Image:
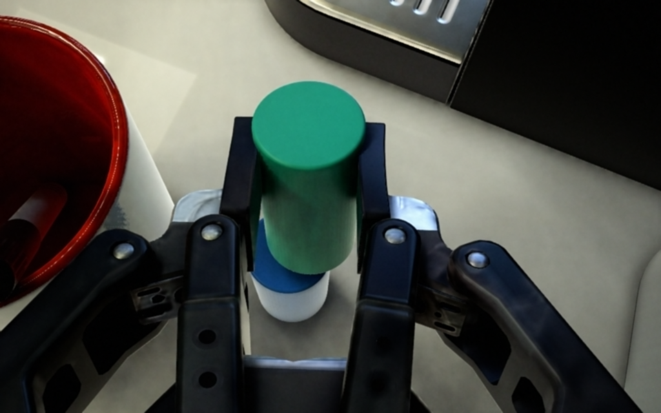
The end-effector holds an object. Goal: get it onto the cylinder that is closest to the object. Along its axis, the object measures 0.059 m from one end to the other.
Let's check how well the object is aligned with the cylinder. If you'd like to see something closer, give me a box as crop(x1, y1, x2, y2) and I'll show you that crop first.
crop(190, 20, 480, 310)
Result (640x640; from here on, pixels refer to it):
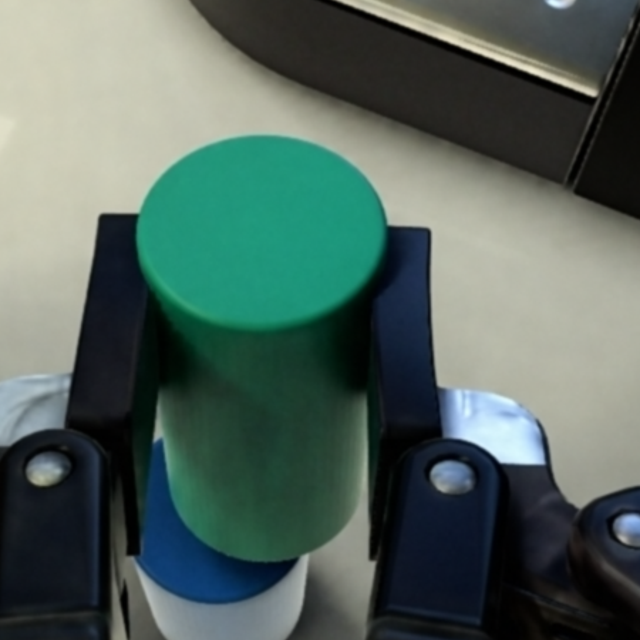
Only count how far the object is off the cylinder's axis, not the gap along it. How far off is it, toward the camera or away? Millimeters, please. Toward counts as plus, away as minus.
-3 mm
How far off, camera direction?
3 mm too far from the camera.
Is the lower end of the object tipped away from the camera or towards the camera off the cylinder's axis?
Towards
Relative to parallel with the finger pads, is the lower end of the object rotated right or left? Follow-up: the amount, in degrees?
Right, 1°
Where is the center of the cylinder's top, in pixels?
(217, 508)
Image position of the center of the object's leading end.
(267, 476)
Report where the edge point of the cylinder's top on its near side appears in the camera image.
(224, 603)
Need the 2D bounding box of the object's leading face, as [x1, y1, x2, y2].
[169, 394, 364, 564]
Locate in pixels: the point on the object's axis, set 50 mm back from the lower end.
(262, 273)
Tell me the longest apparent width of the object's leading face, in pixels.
195 px
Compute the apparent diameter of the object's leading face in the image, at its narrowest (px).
169 px
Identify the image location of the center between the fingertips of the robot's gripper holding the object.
(264, 271)
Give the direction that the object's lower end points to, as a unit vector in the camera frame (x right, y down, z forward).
[-0.01, 0.53, 0.85]
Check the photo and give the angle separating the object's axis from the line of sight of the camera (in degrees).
29°
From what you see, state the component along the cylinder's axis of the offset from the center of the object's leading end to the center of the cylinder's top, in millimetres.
6 mm
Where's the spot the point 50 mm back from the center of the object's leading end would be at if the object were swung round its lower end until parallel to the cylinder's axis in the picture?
(265, 355)
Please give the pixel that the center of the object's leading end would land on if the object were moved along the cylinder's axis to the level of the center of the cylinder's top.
(267, 487)
